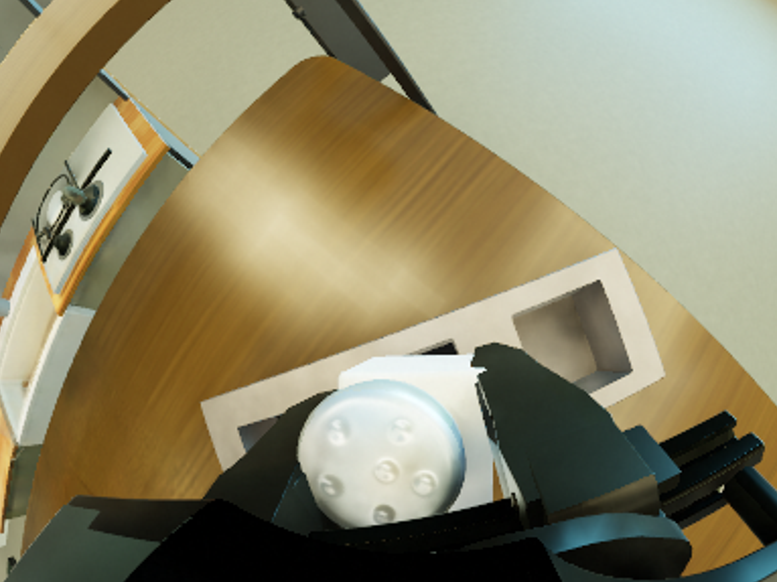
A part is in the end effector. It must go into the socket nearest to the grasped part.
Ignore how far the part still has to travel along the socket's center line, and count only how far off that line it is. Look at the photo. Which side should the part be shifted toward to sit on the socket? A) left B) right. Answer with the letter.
A
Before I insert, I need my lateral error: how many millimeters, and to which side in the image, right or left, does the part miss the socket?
2.1 mm, right
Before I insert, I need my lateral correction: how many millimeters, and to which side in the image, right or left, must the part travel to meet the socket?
2.1 mm, left
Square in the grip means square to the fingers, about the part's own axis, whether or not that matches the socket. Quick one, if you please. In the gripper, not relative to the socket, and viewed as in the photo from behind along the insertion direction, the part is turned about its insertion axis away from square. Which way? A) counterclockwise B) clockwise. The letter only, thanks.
B
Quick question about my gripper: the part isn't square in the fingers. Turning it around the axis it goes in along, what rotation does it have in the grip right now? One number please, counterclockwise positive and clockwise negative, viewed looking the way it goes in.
-13.3°
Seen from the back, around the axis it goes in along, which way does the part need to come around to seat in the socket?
Counterclockwise
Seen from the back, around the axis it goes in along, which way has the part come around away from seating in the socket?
Clockwise
